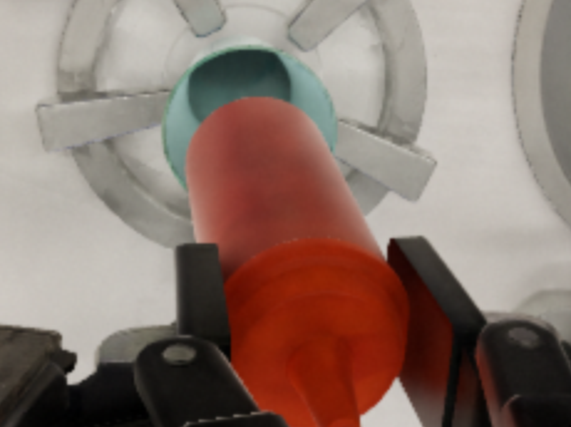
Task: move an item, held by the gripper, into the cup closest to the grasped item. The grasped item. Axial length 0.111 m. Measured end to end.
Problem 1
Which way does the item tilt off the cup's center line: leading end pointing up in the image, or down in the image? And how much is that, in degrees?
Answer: up, 5.7 degrees
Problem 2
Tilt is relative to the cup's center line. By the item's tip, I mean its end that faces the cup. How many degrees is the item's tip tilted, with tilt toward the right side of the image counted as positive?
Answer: -3.0°
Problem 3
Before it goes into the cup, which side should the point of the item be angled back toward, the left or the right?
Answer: It should be angled back toward the right.
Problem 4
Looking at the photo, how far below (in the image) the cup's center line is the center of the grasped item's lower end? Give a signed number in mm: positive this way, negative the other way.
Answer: 0
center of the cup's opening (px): [249, 132]
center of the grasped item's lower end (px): [256, 163]
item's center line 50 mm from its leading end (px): [284, 251]
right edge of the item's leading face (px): [326, 163]
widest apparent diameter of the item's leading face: 142 px
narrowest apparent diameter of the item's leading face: 132 px
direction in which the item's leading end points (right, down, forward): [0.01, -0.36, 0.93]
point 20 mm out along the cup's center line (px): [254, 149]
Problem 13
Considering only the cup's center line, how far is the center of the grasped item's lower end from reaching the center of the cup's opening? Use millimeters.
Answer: Can't tell exactly when looking along the axis: about 12 to 41 mm. A side view would settle it.
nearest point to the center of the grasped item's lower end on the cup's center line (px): [258, 163]
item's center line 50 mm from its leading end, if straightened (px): [272, 227]
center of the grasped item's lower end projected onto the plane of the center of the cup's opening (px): [248, 132]
